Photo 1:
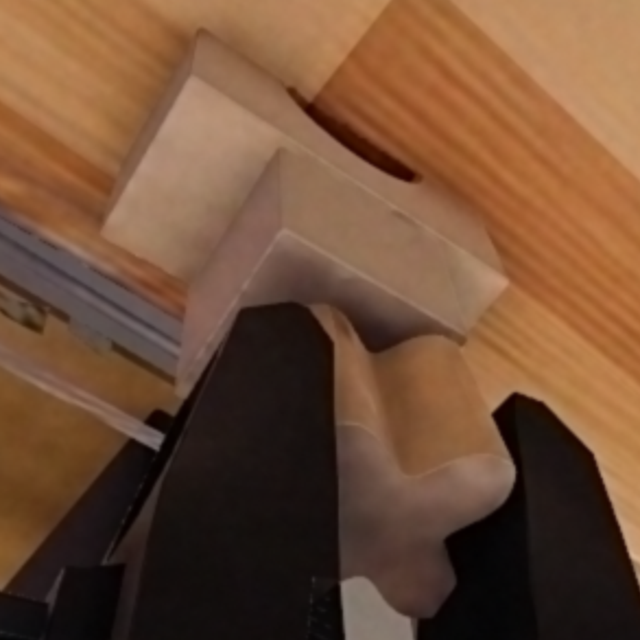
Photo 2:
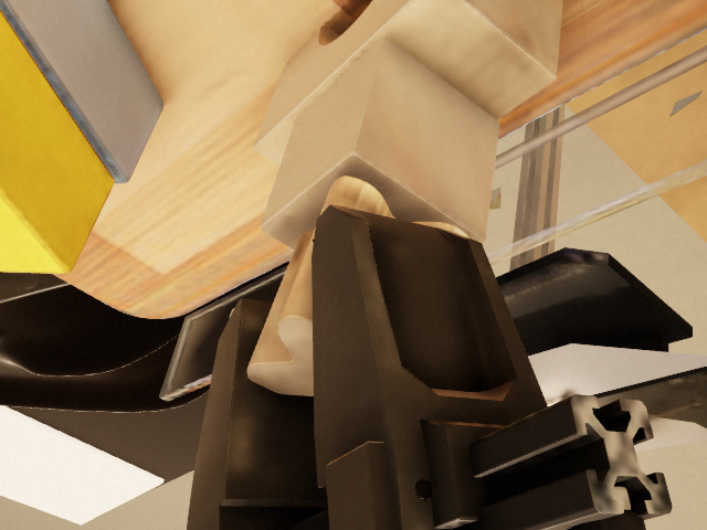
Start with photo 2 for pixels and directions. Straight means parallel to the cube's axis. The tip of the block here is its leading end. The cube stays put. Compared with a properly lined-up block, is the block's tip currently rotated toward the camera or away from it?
The tip is rotated 2° away from the camera.

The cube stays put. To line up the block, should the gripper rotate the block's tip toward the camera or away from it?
Rotate the tip 2° toward the camera.

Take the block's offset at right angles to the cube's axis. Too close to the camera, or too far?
Too close.

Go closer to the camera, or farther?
Farther.

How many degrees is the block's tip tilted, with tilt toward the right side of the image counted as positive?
4°

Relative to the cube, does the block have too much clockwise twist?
No.

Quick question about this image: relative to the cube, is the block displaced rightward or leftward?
It's displaced rightward.
